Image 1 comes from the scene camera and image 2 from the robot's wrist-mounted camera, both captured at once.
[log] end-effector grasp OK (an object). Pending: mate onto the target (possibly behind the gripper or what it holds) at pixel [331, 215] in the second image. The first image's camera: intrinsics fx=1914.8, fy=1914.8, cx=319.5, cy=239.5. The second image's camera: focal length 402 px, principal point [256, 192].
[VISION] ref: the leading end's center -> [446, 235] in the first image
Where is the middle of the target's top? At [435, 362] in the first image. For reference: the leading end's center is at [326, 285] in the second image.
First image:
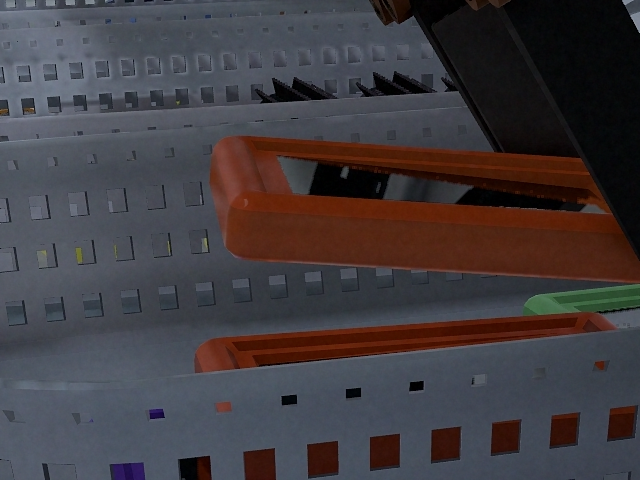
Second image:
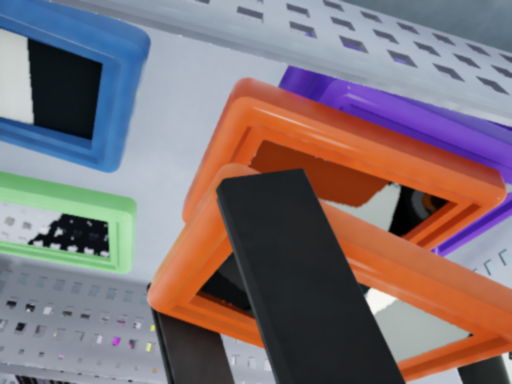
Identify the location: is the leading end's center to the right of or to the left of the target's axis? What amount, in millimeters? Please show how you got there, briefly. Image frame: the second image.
Leading end at [326, 285], target at [331, 215]
Gap along the axis ≈ 29.7 mm
Pushed straight on, it lands at [323, 214]
Its miss has a component of 8.1 px to the left
Scale that way ≈ 2.64 px/mm
Offset = 8.1 / 2.64 = 3.1 mm
Answer: left, 3.1 mm

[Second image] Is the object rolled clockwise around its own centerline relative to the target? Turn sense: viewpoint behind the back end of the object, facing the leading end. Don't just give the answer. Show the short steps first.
Across its leading end, its midline runs from [184, 227] to [446, 334]
Matched to the target, that would run from [181, 232] to [453, 331]
So it's rolled about 4° clockwise
Answer: yes

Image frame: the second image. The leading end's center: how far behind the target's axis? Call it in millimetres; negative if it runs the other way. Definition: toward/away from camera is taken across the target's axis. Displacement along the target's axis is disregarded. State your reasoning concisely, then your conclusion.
The second image: leading end at [326, 285], target at [331, 215]
The first image: leading end at [446, 235], target at [435, 362]
Let g be the gap along the axis, d the offset away from the second image's camera, and s the offset to the right in the second image
s ≈ -3.1 mm
In the second image it looks 23.7 mm out along the axis: 0.81 g + 0.58 d + 0.01 s = 23.7
In the first image it looks 2.7 mm across the axis (right is positive): -0.7 d - 0.72 s = 2.7
Solving: g = 29.8 mm, d = -0.7 mm
Answer: -0.7

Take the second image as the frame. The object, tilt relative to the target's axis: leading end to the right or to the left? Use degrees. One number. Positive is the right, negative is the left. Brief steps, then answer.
Leading end at [326, 285]
10 mm back along its center line: [325, 313]
If it were straight, that would be at [328, 314]
The difference has a component of 2.7 px to the left
At about 3.14 px/mm, that's 2.7 / 3.14 = 0.9 mm
Its back end leans asin(0.9 / 10) = 5° that way, so its leading end points to the right
Answer: 5

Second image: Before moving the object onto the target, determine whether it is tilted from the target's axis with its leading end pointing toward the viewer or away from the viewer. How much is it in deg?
away, 4°
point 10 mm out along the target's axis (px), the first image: [434, 320]
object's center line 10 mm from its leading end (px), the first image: [450, 192]
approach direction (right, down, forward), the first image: [0.02, 0.97, 0.23]
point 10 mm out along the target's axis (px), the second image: [332, 237]
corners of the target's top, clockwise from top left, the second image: [239, 104], [510, 200], [386, 281], [181, 227]
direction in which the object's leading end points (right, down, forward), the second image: [0.16, -0.73, 0.66]
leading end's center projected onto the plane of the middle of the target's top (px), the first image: [447, 360]

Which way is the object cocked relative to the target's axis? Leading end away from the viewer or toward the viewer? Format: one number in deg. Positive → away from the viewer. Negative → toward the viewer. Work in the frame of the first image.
-1
